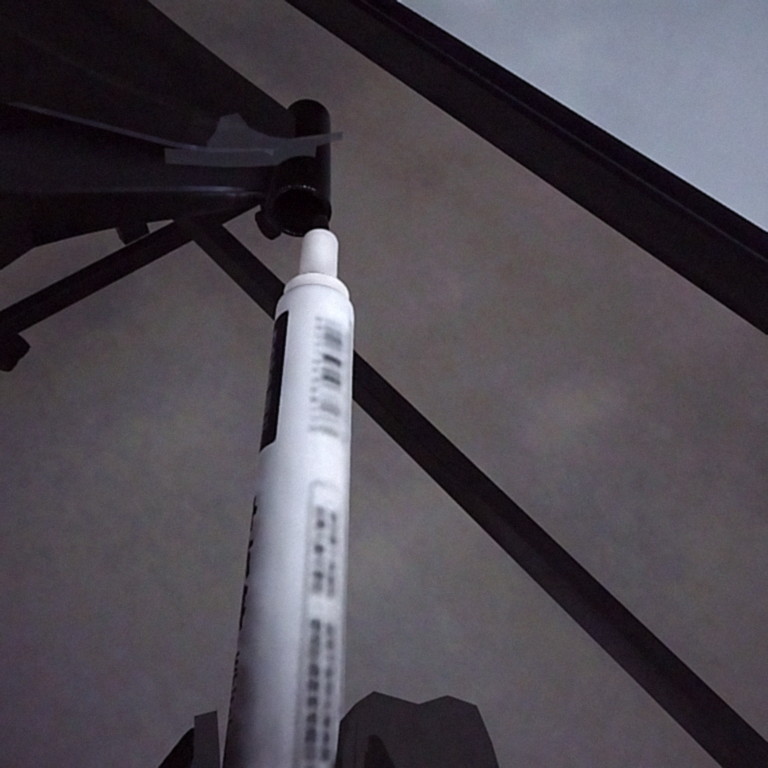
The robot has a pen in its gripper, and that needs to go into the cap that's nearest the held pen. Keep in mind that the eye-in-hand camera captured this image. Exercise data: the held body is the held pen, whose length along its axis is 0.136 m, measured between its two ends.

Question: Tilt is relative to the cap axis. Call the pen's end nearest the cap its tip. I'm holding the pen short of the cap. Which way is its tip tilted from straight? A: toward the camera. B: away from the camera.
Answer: A
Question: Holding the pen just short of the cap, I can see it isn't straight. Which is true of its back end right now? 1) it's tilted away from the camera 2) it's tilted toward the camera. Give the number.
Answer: 1
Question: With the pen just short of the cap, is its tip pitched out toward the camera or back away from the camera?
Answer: Out toward the camera
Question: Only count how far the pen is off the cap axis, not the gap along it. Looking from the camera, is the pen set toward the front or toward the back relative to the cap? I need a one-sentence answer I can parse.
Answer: It is set toward the front.
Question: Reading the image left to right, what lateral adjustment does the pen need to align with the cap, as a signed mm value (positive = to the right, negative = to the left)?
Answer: -5.0 mm
